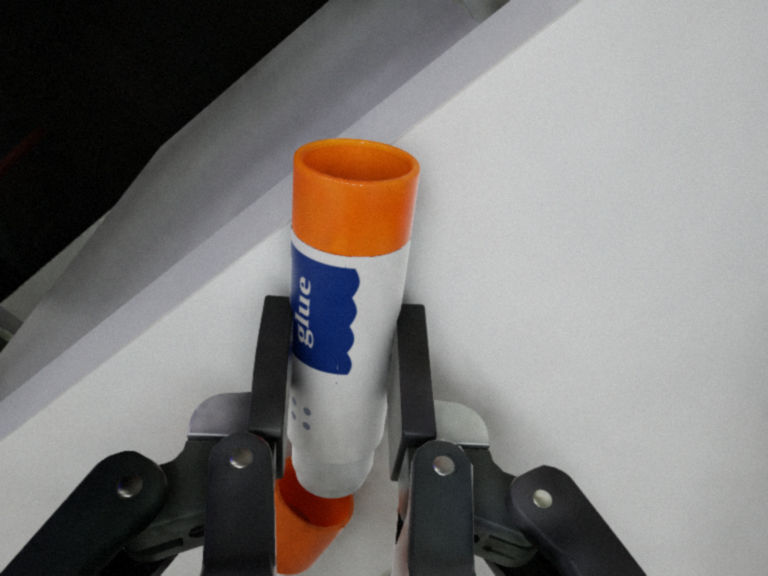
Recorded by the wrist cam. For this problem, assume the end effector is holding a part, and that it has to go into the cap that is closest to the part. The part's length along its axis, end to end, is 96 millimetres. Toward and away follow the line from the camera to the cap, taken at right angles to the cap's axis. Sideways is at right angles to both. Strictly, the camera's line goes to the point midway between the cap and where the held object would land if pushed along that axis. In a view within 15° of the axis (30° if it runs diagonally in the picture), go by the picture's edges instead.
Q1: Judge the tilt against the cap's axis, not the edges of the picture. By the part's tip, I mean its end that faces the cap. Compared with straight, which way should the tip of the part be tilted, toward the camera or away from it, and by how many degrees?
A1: Toward the camera, 12°

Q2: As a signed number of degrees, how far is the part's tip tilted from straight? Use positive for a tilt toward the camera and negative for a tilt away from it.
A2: -12°

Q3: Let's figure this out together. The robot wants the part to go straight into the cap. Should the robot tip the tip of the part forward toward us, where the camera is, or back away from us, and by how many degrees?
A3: Forward toward us, 12 degrees.

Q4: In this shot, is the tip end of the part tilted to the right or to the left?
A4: It's tilted to the right.

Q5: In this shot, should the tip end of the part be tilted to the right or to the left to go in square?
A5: It should be tilted to the left.
